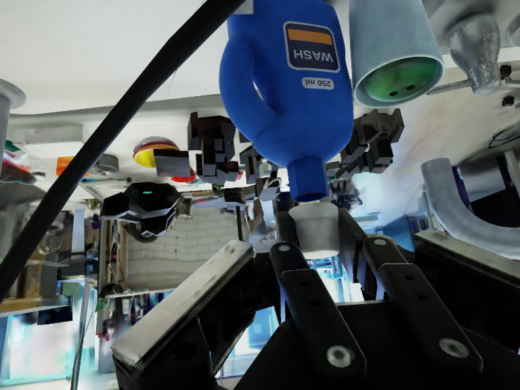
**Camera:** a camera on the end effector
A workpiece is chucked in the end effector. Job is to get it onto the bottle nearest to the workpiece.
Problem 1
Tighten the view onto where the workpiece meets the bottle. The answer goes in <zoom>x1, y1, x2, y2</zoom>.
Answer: <zoom>270, 170, 380, 280</zoom>
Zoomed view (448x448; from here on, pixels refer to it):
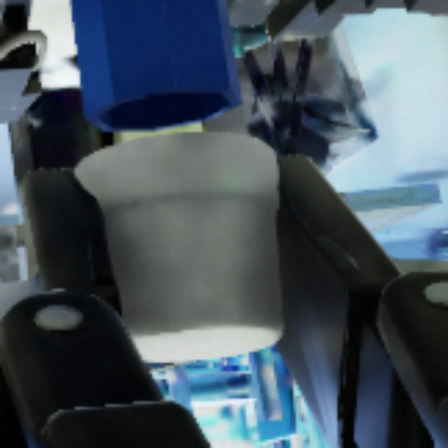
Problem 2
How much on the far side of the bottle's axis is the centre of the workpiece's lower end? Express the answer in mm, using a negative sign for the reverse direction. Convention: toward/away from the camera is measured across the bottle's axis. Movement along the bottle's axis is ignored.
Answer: -0.1
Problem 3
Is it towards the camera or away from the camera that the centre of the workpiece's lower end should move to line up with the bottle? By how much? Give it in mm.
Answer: away, 0.1 mm
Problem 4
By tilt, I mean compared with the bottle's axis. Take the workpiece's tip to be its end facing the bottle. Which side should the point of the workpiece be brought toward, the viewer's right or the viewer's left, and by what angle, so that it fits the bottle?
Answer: The viewer's left, 2°
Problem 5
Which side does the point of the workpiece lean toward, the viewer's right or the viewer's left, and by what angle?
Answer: The viewer's right, 2°
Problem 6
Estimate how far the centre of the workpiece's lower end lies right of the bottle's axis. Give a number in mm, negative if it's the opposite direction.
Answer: +0.1
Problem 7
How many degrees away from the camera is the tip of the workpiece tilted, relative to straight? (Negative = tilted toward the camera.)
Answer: 6°
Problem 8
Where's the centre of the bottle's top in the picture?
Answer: (164, 111)
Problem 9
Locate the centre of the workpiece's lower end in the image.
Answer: (173, 165)
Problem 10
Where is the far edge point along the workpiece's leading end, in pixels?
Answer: (176, 195)
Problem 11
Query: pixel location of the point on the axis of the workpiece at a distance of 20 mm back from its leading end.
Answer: (190, 322)
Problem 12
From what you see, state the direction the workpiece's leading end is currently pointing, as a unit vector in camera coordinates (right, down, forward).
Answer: [-0.05, -0.93, 0.37]
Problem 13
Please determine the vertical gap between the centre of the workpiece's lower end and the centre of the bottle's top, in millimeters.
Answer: 7.3 mm
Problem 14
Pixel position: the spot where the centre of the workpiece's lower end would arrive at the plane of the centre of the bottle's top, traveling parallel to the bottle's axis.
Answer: (164, 110)
